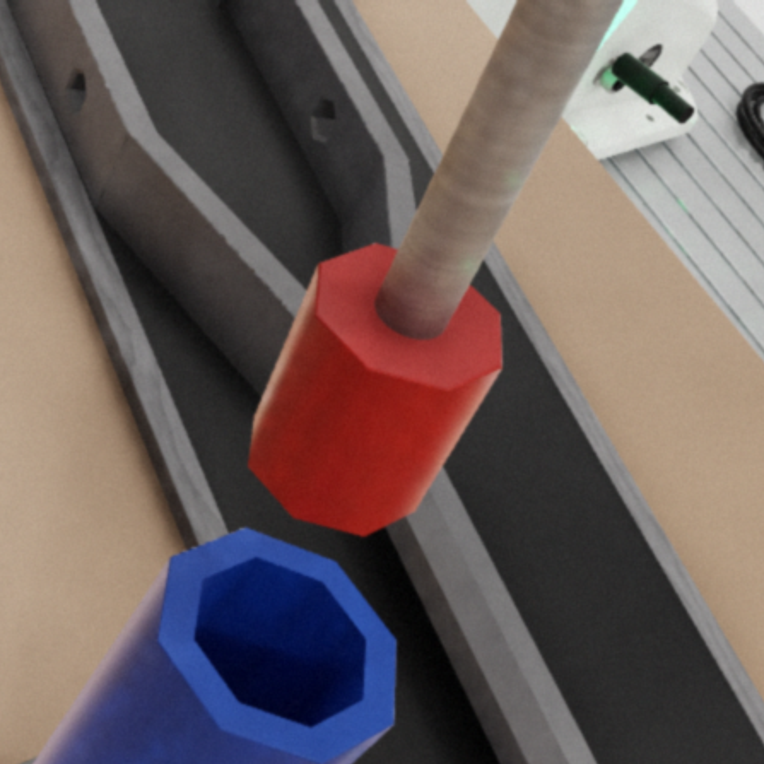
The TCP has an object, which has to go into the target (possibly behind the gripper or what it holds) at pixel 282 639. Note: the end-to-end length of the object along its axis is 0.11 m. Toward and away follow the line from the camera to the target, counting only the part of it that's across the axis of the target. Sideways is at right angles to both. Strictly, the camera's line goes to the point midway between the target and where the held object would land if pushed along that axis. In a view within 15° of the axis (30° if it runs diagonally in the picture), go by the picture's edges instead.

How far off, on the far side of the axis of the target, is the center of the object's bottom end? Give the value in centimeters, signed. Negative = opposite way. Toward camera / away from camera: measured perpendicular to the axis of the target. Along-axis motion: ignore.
0.3
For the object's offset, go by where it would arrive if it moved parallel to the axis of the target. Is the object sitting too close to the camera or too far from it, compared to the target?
Too far
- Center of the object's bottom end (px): x=332, y=465
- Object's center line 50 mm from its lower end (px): x=562, y=15
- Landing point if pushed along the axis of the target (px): x=241, y=585
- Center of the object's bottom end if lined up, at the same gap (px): x=380, y=524
